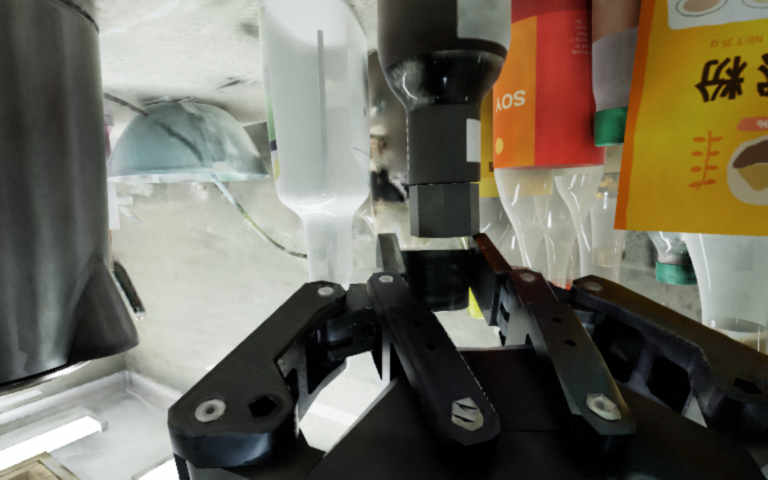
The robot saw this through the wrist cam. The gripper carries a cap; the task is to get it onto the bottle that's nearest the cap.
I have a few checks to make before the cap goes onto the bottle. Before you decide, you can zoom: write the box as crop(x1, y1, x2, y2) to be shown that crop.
crop(300, 170, 500, 370)
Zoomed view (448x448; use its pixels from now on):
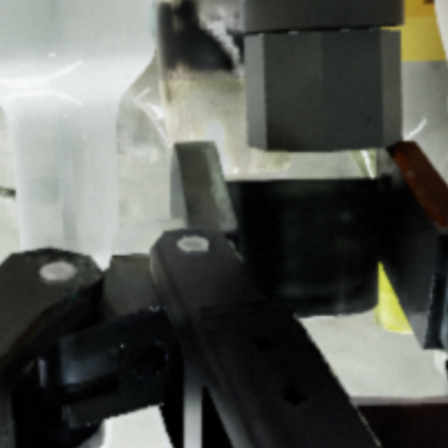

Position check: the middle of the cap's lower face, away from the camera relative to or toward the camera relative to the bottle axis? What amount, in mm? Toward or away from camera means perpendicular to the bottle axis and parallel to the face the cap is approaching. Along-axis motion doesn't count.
Unclear from this view: somewhere between 7 mm toward and 10 mm away. I'd look again from closer, or from another side.

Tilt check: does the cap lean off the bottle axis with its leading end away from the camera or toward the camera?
Away

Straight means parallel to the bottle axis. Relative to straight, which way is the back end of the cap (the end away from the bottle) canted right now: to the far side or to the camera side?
Camera side
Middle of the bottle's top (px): [324, 144]
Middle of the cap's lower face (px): [289, 178]
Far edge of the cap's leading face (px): [290, 177]
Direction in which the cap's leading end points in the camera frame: [-0.02, -1.00, 0.02]
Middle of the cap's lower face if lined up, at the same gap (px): [325, 177]
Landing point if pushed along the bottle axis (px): [288, 145]
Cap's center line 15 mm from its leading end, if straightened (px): [291, 256]
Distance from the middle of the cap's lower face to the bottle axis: 7 mm
